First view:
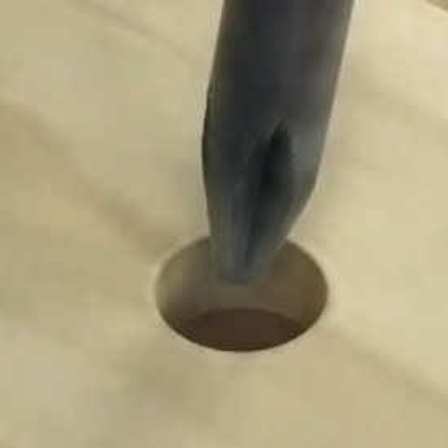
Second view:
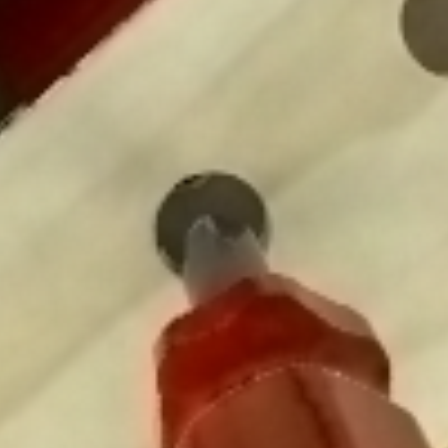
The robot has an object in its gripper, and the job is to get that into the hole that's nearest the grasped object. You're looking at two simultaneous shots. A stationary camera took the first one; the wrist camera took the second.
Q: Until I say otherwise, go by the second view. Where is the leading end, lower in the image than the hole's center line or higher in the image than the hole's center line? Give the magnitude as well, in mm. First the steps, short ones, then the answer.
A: Leading end at [210, 229], hole at [212, 229]
Gap along the axis ≈ 2.4 mm
Pushed straight in, it lands at [209, 226]
Its miss has a component of 3.0 px toward the top of the picture
Scale that way ≈ 7.69 px/mm
Offset = 3.0 / 7.69 = 0.4 mm
=> higher, 0.4 mm
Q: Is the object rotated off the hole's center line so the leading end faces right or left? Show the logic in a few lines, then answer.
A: Leading end at [210, 229]
50 mm back along its center line: [260, 376]
If it were straight, that would be at [235, 304]
The difference has a component of 27.2 px right
At about 9.58 px/mm, that's 27.2 / 9.58 = 2.8 mm
Its tail end leans asin(2.8 / 50) = 3° that way, so its leading end points left
=> left
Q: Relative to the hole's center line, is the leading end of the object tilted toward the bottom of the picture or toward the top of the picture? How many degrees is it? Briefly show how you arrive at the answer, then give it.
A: Leading end at [210, 229]
50 mm back along its center line: [260, 376]
If it were straight, that would be at [235, 304]
The difference has a component of 73.3 px toward the bottom of the picture
At about 9.34 px/mm, that's 73.3 / 9.34 = 7.8 mm
Its tail end leans asin(7.8 / 50) = 9° that way, so its leading end points toward the top of the picture
=> up, 9°
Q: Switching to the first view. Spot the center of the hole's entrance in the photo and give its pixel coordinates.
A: [240, 289]
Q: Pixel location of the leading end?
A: [237, 274]
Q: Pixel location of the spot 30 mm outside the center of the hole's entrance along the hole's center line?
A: [240, 16]
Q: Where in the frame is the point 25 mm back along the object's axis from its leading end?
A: [282, 34]
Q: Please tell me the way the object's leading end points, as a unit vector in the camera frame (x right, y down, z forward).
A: [-0.22, 0.78, 0.59]
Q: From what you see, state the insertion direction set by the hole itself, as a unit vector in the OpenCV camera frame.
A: [-0.08, 0.73, 0.68]
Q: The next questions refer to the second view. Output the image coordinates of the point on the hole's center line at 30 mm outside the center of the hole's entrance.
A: [227, 270]
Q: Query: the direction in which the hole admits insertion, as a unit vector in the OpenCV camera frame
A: [0.05, -0.24, 0.97]
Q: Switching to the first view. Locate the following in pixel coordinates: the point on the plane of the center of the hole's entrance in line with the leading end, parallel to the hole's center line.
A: [237, 294]
